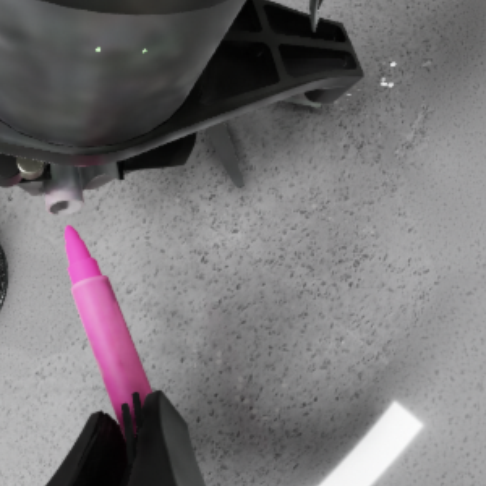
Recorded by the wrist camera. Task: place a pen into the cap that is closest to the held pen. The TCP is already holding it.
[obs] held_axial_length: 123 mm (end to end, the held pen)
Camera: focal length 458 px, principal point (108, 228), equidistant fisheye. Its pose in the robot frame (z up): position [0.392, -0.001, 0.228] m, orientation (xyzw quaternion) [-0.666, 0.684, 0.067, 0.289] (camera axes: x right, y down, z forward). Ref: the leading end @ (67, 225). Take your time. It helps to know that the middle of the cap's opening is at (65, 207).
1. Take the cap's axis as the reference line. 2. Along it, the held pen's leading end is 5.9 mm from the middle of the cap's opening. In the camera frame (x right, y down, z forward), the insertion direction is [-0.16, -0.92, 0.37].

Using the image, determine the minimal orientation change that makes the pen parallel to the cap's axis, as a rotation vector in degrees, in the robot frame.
[-1, 4, -10]
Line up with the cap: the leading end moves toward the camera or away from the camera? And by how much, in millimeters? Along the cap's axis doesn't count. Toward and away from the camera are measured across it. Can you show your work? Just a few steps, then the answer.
Leading end at (67, 225), cap at (65, 207)
Gap along the axis ≈ 5.9 mm
Pushed straight in, it lands at (65, 212)
Its miss has a component of 4.2 px away from the camera
Scale that way ≈ 1.07 px/mm
Offset = 4.2 / 1.07 = 3.9 mm
Final answer: 3.9 mm toward
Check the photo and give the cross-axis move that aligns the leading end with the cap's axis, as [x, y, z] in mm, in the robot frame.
[0.3, -1.9, 3.5]
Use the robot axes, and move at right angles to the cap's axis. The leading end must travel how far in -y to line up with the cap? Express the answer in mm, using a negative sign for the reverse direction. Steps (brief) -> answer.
Move right ≈ -0.1 mm, along [0.21, -0.83, -0.51]
Move away from the camera ≈ -4.0 mm, along [-0.08, 0.51, -0.86]
y: -0.1 × -0.83 + -4.0 × 0.51 = -2.0 mm
Final answer: 2.0
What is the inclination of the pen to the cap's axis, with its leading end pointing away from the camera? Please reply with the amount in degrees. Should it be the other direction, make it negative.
1
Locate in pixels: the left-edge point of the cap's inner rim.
(49, 210)
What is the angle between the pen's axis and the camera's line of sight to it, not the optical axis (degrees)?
66
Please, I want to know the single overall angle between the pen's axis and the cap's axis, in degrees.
11
